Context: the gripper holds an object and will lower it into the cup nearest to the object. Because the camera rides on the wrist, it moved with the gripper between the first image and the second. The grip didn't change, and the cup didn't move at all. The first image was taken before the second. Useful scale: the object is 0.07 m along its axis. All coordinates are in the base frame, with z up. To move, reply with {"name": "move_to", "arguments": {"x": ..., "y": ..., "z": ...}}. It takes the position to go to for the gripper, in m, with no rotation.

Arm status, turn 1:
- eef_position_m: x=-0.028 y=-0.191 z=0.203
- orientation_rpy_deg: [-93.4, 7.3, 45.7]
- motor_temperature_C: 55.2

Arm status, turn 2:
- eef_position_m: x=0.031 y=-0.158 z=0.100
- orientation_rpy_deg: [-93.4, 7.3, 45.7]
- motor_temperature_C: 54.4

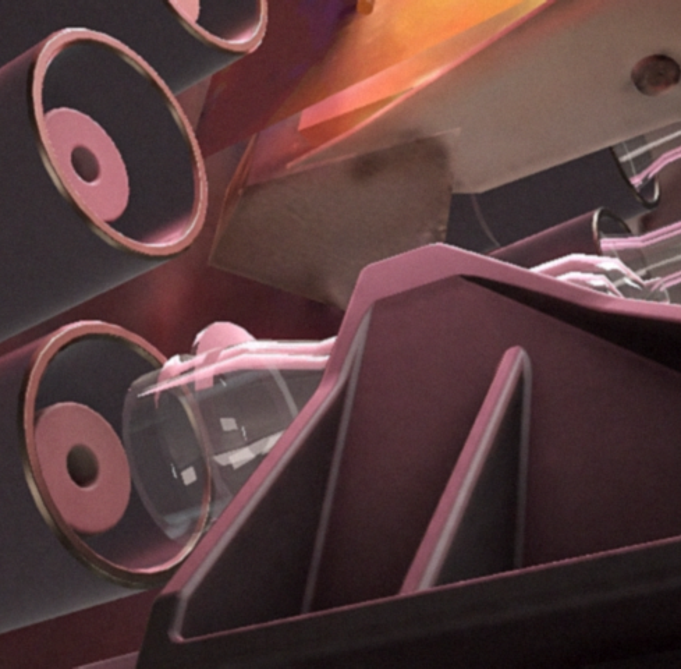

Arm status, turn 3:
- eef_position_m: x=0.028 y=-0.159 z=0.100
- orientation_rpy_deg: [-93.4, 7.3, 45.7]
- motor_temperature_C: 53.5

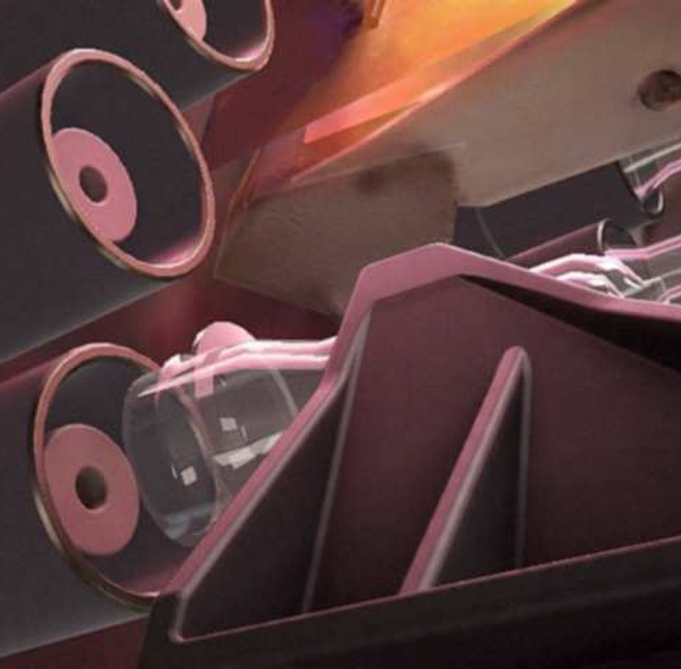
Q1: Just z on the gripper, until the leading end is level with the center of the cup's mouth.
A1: {"name": "move_to", "arguments": {"x": 0.028, "y": -0.159, "z": 0.094}}
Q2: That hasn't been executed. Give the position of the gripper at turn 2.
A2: x=0.031 y=-0.158 z=0.100
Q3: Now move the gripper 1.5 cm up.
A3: {"name": "move_to", "arguments": {"x": 0.028, "y": -0.159, "z": 0.115}}
